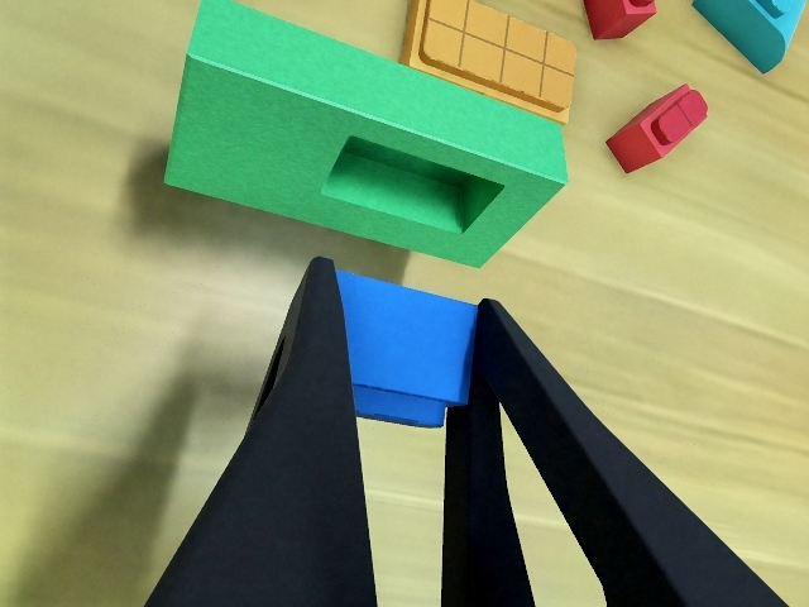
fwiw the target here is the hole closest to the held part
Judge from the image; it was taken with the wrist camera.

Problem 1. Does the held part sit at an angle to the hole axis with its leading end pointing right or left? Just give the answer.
Right
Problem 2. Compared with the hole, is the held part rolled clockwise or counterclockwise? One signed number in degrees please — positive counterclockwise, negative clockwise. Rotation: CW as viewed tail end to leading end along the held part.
-1
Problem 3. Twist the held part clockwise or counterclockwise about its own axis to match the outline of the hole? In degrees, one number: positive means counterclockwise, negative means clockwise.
+1
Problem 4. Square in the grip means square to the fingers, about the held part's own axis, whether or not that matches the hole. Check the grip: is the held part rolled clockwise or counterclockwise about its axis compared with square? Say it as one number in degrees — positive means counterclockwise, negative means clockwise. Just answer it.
-1
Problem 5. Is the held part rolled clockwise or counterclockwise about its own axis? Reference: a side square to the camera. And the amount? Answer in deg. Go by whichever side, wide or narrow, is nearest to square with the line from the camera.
Clockwise, 20 degrees
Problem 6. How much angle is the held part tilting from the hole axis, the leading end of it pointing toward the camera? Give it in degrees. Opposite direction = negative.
+15
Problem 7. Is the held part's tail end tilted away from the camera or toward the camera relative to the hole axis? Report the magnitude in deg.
Away, 15 degrees
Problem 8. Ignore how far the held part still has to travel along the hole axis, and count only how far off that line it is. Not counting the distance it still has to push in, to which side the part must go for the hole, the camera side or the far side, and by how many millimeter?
To the far side, 3.4 mm.
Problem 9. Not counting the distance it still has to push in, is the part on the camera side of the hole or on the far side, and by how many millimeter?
On the camera side, 3.4 mm.
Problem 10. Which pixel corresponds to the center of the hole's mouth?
(411, 189)
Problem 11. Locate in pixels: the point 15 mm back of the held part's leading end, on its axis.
(380, 371)
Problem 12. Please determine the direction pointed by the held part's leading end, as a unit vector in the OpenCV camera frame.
[0.13, -0.96, 0.26]
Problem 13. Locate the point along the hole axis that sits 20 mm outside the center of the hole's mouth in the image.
(409, 265)
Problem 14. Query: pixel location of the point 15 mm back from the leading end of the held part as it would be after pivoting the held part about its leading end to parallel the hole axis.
(388, 365)
